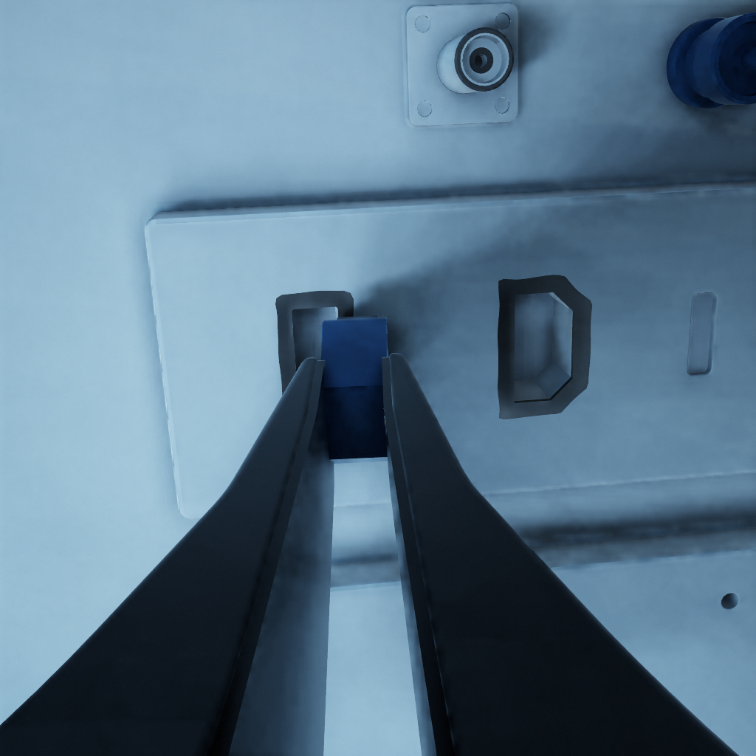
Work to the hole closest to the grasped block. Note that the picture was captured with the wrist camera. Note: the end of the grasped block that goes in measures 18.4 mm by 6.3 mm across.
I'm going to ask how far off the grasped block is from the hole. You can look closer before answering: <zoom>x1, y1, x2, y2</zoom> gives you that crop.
<zoom>230, 220, 490, 480</zoom>
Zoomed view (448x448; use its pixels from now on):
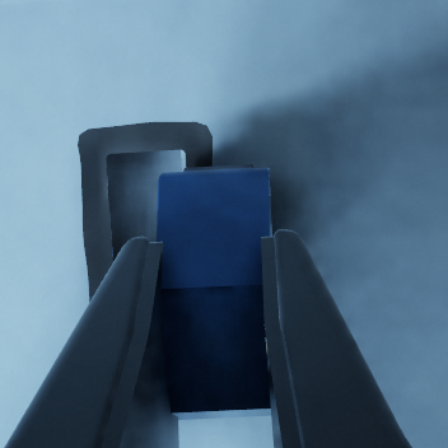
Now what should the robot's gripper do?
Swing the grasped block's tail end 5° to the right and 4° away from the viewer, pivoting on its leading end. Shift the grasped block 0.0063 m to the left and 0.0017 m toward the viewer. Then push it straight in.
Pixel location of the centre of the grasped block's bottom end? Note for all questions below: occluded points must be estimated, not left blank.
[223, 264]
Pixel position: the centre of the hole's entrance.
[151, 252]
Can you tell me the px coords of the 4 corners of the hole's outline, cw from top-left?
[104, 153], [186, 148], [197, 347], [118, 353]
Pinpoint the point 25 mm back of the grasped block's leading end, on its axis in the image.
[216, 342]
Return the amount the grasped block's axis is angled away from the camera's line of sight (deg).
14°
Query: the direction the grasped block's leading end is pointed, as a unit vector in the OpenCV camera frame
[0.00, -0.24, 0.97]
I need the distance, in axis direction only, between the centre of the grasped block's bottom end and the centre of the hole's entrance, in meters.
0.0029 m
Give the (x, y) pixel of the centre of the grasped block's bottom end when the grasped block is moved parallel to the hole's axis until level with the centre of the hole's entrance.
[221, 255]
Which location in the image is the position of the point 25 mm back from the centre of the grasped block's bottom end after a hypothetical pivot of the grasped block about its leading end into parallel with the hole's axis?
[251, 359]
